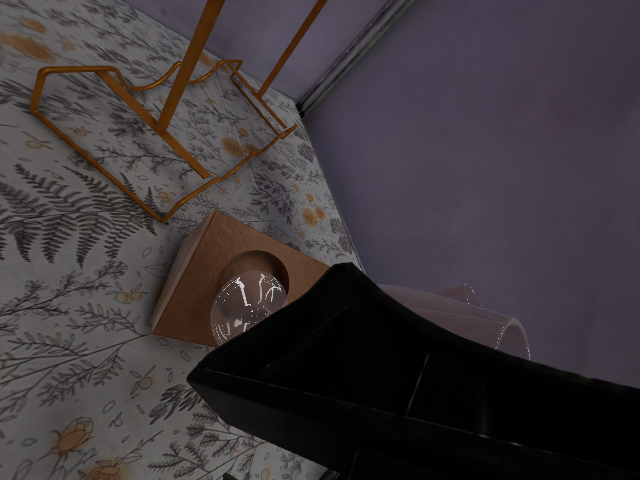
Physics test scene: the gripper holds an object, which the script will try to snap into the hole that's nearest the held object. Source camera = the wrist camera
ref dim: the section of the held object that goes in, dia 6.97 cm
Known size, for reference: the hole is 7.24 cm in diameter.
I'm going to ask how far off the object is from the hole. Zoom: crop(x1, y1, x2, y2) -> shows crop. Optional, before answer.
crop(160, 170, 370, 380)
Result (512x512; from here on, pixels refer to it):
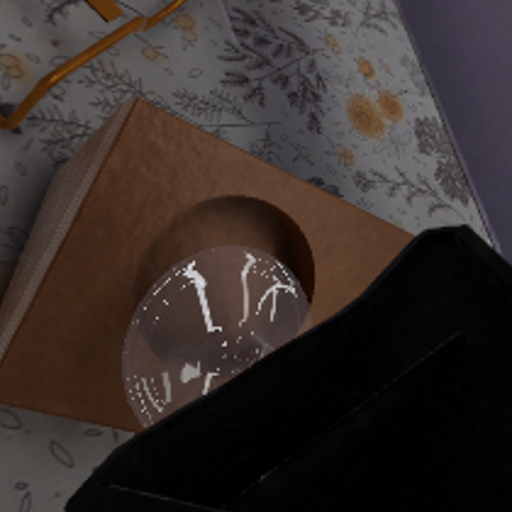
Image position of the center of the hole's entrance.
[231, 286]
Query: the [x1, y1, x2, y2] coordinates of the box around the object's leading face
[121, 245, 309, 451]
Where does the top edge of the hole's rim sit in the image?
[230, 195]
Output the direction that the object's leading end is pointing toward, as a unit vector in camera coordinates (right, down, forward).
[-0.65, 0.04, 0.76]
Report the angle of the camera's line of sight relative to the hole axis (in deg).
22°
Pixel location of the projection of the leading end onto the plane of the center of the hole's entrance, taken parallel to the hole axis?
[204, 326]
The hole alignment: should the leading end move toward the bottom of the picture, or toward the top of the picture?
Up
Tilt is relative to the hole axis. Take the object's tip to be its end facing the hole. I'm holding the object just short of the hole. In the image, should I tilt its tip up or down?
Up
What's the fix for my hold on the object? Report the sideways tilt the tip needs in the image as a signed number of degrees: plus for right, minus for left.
8°
